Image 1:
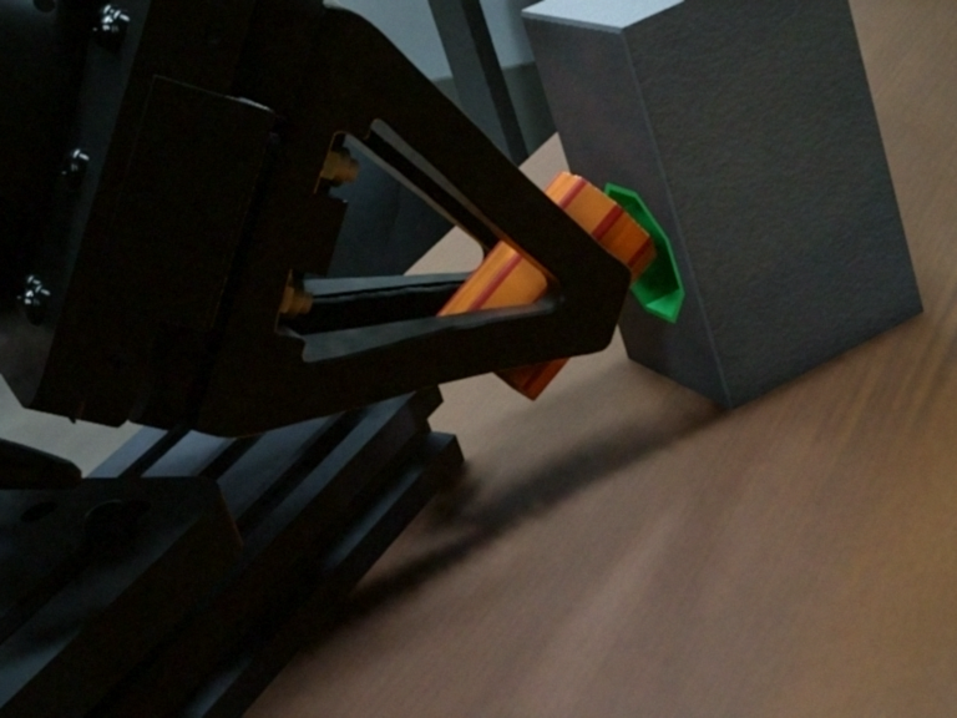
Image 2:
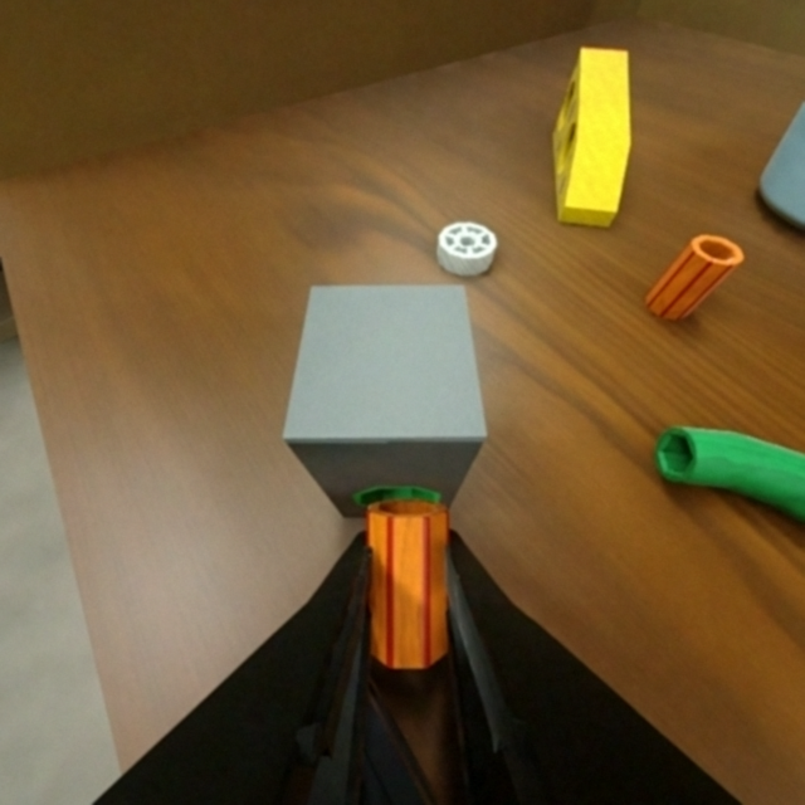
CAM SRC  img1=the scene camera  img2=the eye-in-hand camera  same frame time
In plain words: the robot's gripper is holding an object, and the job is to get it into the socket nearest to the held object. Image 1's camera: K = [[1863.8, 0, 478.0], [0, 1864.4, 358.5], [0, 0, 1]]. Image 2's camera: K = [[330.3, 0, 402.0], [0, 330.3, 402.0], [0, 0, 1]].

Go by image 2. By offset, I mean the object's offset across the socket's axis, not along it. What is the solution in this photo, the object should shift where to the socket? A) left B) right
A

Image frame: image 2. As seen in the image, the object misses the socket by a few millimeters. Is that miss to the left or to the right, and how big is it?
To the right, 3.1 mm

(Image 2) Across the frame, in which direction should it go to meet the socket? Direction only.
left

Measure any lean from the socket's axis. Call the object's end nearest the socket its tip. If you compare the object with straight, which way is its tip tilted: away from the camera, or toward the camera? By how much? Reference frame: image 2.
Toward the camera, 26 degrees

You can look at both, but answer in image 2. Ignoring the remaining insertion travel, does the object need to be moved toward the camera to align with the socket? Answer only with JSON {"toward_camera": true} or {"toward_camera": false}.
{"toward_camera": false}

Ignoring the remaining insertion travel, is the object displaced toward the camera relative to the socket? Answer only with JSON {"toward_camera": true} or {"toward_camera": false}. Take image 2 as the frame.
{"toward_camera": true}

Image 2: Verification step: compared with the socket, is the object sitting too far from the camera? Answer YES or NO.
NO
